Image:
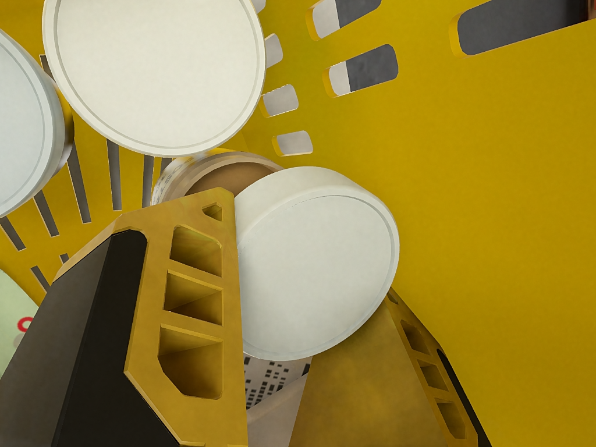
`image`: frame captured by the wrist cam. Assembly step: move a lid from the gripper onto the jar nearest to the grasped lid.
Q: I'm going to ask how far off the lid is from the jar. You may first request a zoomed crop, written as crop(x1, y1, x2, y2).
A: crop(90, 80, 410, 400)
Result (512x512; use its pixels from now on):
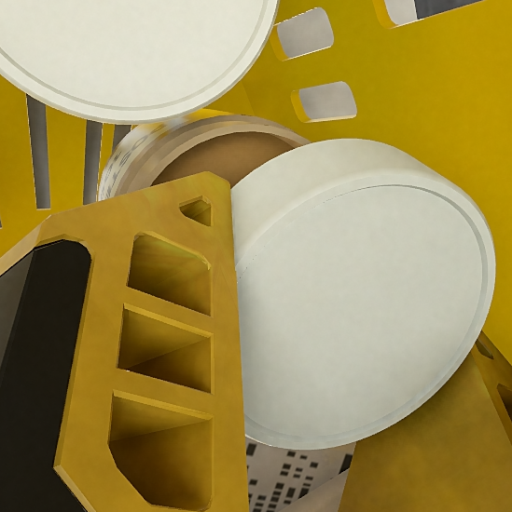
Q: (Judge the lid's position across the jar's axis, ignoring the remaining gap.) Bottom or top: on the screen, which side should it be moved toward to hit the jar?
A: top
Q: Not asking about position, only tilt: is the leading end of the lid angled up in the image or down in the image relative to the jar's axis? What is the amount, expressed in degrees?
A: up, 13.6°
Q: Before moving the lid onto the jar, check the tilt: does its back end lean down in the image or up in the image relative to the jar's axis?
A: down
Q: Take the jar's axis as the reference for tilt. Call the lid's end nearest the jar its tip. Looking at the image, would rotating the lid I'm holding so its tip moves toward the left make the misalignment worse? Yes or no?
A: Yes
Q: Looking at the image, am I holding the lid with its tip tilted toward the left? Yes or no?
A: Yes
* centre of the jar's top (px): (250, 247)
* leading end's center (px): (326, 279)
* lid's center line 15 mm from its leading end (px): (363, 324)
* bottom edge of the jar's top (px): (254, 361)
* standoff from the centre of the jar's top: 14.7 mm
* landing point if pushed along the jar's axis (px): (298, 259)
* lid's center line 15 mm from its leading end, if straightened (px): (362, 305)
